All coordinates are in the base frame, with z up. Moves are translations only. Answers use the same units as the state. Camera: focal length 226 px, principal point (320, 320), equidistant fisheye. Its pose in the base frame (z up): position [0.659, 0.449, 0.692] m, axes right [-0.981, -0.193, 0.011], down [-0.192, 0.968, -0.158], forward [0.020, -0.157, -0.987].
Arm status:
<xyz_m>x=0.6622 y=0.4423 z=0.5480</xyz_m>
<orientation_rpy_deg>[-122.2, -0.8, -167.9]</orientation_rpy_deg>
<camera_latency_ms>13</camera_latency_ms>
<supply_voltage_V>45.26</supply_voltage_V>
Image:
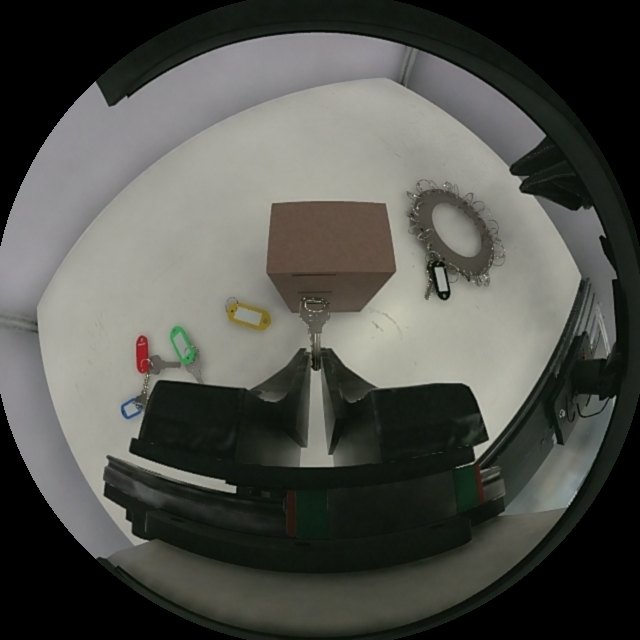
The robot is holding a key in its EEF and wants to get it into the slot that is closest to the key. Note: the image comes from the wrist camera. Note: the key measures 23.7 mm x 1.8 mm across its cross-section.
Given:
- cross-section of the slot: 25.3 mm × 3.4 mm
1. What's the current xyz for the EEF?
x=0.6622 y=0.4423 z=0.5480
